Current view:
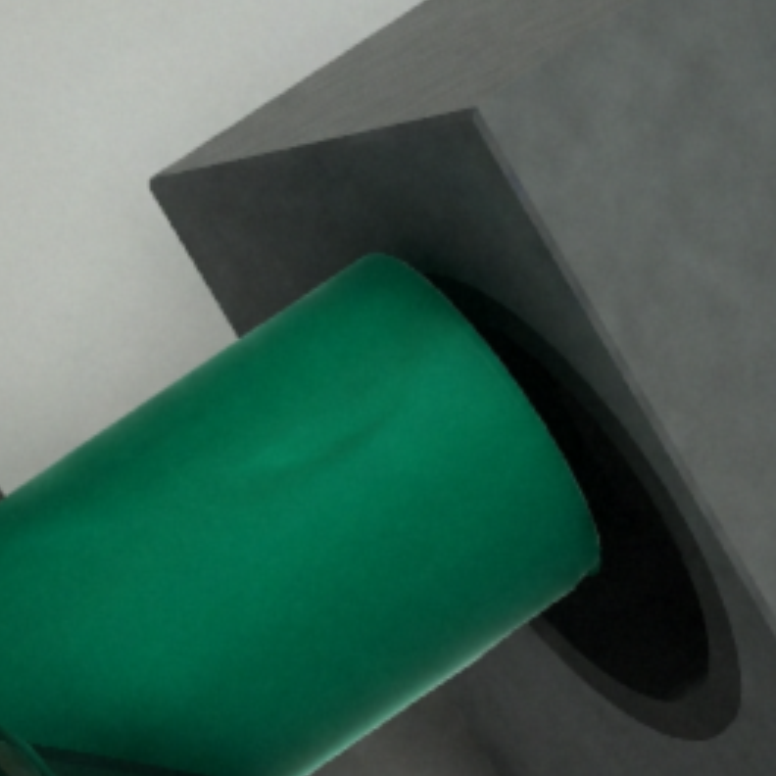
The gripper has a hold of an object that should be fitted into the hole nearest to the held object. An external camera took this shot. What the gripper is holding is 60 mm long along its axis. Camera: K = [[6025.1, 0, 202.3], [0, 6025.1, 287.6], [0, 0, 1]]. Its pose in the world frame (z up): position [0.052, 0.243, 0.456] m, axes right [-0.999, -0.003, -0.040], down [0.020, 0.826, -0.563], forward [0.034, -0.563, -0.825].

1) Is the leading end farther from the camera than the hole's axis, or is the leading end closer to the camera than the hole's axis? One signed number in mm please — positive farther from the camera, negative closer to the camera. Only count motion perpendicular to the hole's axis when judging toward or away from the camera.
-6

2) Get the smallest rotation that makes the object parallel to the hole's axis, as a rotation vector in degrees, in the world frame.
[4, -6, 3]

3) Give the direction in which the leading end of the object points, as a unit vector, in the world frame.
[-0.82, -0.56, 0.12]

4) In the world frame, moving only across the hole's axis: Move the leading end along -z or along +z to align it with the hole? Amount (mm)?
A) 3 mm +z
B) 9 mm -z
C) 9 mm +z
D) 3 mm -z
B

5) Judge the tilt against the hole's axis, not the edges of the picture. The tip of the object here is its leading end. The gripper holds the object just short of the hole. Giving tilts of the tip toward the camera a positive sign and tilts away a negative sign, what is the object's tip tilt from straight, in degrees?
+8°

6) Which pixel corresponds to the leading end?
[488, 411]

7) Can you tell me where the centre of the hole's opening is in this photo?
[558, 509]

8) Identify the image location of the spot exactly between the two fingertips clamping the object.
[47, 752]

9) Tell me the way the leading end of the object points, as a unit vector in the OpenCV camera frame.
[0.81, -0.55, 0.19]

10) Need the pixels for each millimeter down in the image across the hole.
12.7

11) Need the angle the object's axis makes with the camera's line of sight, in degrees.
78

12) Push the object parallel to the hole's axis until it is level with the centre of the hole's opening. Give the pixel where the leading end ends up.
[511, 395]

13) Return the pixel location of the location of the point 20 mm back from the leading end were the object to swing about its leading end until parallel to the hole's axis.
[285, 549]
